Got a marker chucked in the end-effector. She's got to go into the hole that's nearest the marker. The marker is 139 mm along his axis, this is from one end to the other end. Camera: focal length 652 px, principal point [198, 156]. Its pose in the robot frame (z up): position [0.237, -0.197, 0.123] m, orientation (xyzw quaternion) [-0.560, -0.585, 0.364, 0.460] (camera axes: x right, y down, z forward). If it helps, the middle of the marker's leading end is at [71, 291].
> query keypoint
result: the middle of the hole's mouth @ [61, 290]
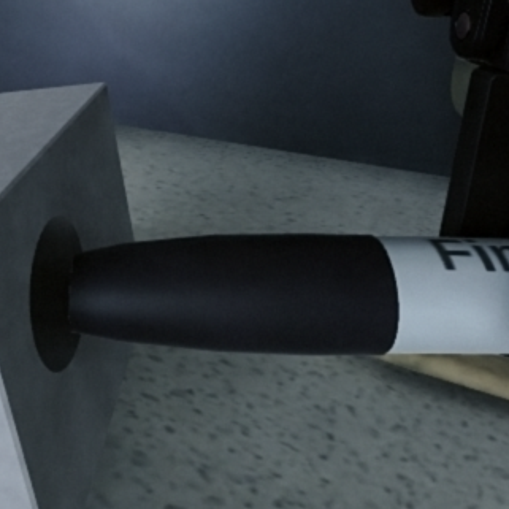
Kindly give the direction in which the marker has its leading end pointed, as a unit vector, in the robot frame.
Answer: [0.04, -1.00, -0.07]

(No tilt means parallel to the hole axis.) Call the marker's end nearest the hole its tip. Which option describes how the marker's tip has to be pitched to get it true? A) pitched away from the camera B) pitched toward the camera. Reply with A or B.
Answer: A

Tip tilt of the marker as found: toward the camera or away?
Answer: As found, the tip is tilted 14° toward the camera.

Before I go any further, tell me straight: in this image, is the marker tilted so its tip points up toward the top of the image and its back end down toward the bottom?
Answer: Yes

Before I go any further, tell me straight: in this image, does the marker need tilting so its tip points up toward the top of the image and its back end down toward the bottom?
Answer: No

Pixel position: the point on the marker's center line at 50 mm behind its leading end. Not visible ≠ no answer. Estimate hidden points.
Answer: [366, 292]

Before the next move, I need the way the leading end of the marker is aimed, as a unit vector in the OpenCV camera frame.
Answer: [-0.99, -0.02, -0.10]

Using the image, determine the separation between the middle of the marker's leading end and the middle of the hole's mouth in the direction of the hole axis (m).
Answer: 0.002 m

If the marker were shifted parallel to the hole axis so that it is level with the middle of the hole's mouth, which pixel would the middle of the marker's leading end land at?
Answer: [60, 292]

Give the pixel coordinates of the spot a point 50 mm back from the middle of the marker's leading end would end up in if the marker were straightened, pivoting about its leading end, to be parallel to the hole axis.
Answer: [384, 272]

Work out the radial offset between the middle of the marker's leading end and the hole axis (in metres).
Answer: 0.000 m
